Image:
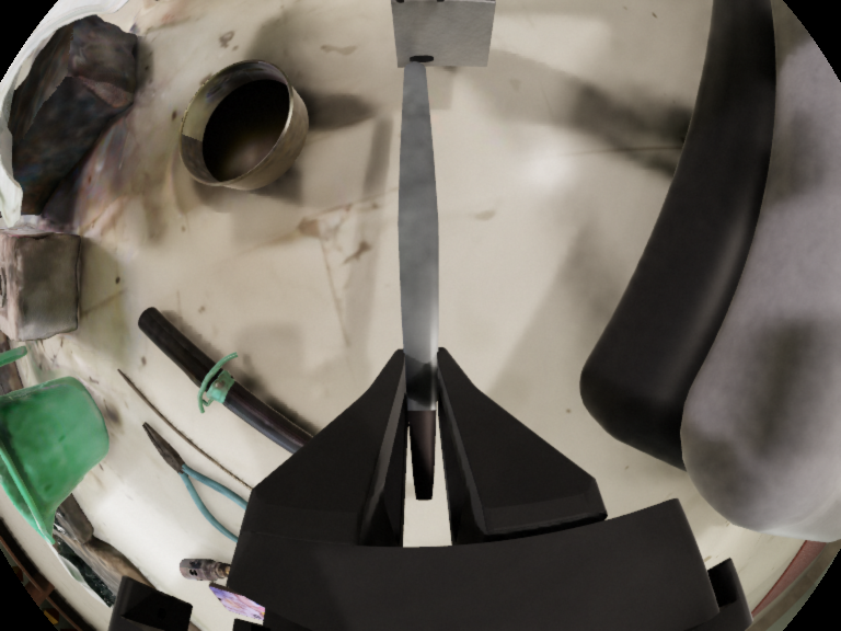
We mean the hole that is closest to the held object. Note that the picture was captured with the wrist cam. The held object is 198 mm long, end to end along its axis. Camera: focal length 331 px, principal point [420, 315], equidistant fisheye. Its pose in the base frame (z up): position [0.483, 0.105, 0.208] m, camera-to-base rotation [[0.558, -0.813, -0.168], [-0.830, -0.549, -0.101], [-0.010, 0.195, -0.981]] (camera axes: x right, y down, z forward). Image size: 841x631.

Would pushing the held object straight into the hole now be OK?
Not yet. Swing the held object's rear end 2° toward the camera, pivoting on its leading end. Move the held object 4 mm right and 3 mm toward the camera. Then slide it straight in.
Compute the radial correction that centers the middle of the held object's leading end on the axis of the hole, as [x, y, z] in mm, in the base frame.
[3.1, -2.4, 2.5]
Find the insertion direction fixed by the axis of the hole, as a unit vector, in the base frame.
[0.73, 0.54, -0.42]
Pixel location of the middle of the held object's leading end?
[414, 64]
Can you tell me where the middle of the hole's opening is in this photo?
[421, 58]
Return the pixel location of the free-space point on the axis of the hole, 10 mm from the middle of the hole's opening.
[422, 68]
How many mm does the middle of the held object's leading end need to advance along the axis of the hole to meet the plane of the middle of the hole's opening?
1 mm
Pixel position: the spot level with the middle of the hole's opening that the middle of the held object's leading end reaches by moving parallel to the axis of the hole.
[414, 63]
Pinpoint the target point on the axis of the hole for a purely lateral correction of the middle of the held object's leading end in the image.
[421, 59]
